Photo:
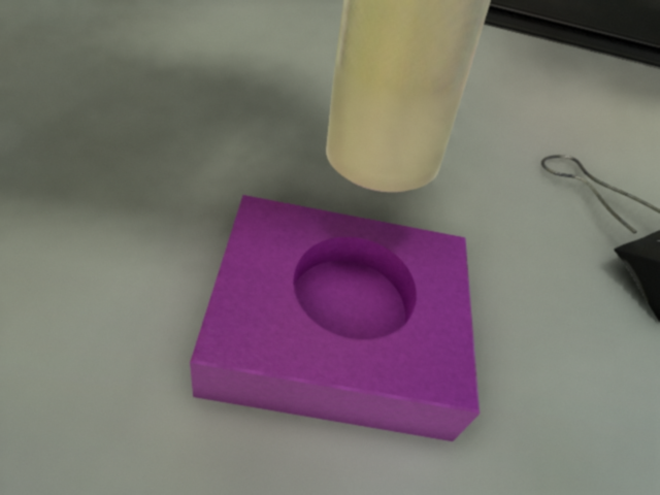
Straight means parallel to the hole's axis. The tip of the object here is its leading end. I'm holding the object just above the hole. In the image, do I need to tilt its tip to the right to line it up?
No
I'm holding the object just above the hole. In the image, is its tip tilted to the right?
Yes
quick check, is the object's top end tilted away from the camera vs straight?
yes
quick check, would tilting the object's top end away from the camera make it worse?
yes
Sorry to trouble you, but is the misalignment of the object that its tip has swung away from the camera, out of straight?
No
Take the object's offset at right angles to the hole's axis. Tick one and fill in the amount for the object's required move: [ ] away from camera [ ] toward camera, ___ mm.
Toward camera, 24 mm
